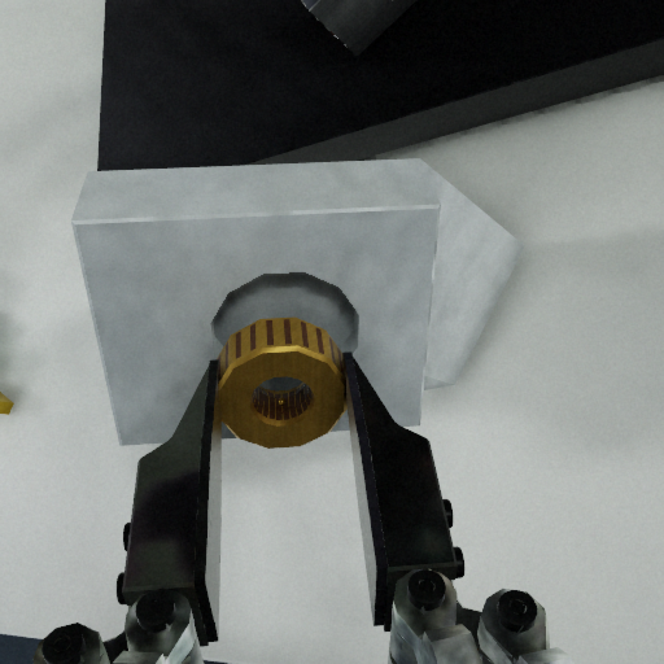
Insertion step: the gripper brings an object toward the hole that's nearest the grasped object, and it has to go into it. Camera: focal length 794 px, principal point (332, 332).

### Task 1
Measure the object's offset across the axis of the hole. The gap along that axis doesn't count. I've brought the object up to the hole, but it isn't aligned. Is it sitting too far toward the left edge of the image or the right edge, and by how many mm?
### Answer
The left edge, 1.9 mm
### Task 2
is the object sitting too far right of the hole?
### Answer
no
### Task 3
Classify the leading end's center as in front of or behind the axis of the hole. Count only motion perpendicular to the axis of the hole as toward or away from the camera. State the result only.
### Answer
behind
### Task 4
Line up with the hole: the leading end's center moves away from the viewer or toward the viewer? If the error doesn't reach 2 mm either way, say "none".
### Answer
toward
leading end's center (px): (280, 367)
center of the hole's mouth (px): (286, 335)
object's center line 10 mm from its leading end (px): (281, 395)
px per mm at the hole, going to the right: 4.4
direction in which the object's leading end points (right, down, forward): [-0.09, -0.57, 0.81]
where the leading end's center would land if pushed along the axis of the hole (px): (279, 353)
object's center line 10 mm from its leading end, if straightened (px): (282, 396)
